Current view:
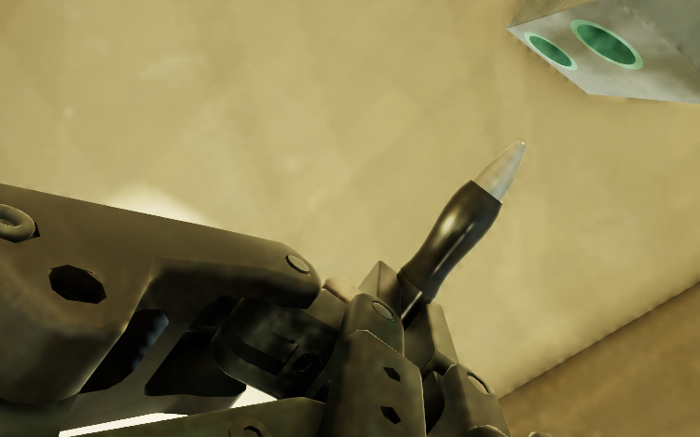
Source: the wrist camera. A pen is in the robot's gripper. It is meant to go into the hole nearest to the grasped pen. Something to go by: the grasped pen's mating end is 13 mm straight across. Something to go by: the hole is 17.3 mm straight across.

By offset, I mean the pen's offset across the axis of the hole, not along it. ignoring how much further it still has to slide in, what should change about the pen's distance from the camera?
make it closer
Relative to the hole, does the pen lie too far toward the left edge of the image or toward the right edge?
It lies too far toward the left edge.
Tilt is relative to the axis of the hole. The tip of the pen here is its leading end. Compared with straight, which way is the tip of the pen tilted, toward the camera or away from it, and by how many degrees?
Away from the camera, 2.9°
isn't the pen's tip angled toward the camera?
no
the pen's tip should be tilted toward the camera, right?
yes
